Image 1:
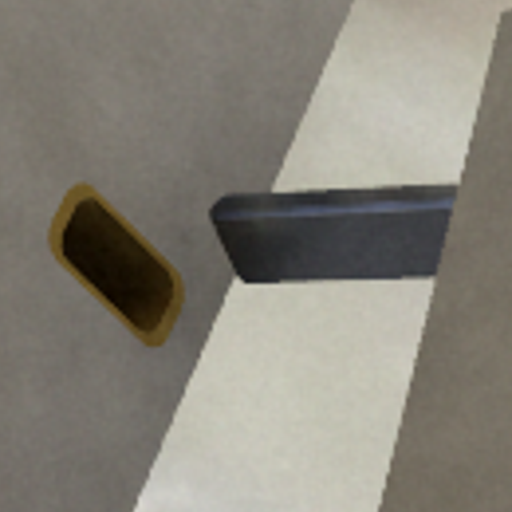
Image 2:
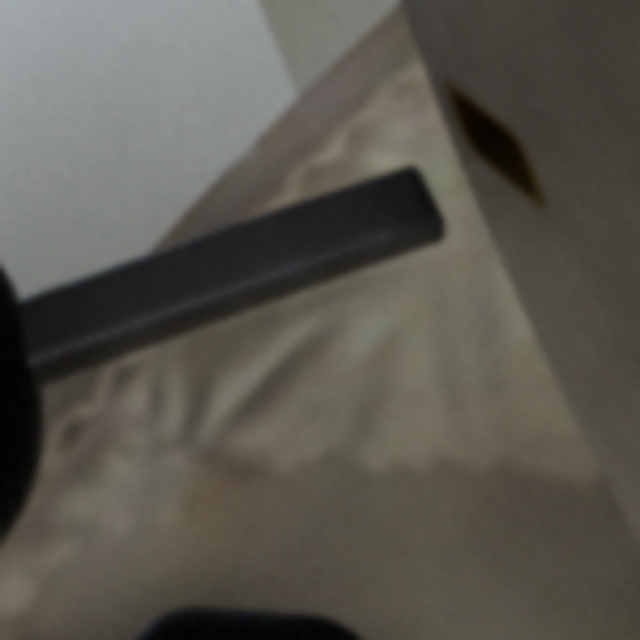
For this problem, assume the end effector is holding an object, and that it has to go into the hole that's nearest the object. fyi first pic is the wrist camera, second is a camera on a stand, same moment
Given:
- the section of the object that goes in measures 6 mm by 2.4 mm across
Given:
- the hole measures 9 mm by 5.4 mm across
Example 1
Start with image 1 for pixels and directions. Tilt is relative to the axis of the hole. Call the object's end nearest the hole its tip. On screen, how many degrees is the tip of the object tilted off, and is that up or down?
15°, up
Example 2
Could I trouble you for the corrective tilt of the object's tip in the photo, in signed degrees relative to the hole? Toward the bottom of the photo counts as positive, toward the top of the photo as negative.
+15°
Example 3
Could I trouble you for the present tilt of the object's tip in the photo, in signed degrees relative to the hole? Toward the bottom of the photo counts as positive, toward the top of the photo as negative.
-15°
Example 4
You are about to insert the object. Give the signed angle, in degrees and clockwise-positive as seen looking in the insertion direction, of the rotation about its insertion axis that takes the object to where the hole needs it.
-13°
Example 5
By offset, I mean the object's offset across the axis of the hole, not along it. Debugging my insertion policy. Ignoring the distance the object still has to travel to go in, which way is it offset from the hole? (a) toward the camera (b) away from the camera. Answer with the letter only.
b
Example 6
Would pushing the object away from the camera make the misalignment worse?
Yes
